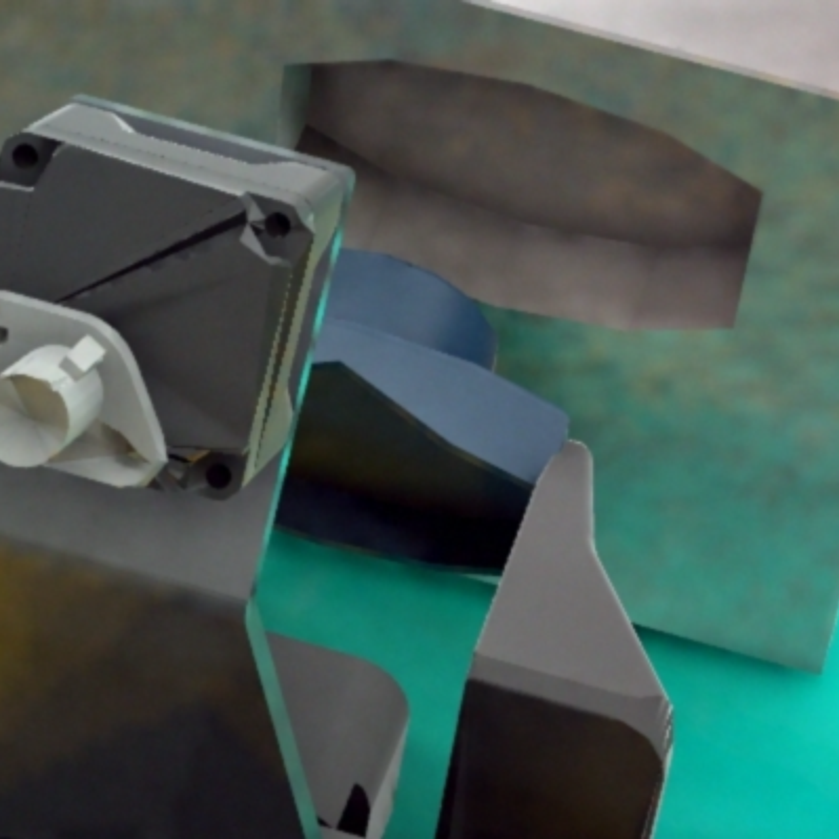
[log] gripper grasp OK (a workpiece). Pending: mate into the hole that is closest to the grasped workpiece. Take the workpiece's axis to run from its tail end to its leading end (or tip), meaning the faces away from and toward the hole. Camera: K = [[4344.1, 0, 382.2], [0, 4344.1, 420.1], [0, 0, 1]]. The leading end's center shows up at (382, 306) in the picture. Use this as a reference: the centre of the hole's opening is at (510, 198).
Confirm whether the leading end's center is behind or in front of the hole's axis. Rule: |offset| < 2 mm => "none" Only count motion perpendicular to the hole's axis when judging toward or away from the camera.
behind

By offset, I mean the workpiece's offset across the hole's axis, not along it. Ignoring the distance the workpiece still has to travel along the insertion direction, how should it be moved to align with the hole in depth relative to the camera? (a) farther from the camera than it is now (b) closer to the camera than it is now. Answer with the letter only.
b

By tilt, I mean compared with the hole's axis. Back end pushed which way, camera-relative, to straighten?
Toward the camera.

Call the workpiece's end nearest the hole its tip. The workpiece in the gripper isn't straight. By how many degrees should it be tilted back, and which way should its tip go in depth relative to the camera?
10°, tip away from the camera
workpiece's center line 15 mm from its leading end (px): (344, 413)
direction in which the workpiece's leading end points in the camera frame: [0.29, -0.81, 0.51]
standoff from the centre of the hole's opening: 7.1 mm
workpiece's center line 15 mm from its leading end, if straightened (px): (345, 398)
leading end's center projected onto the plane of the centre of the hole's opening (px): (400, 264)
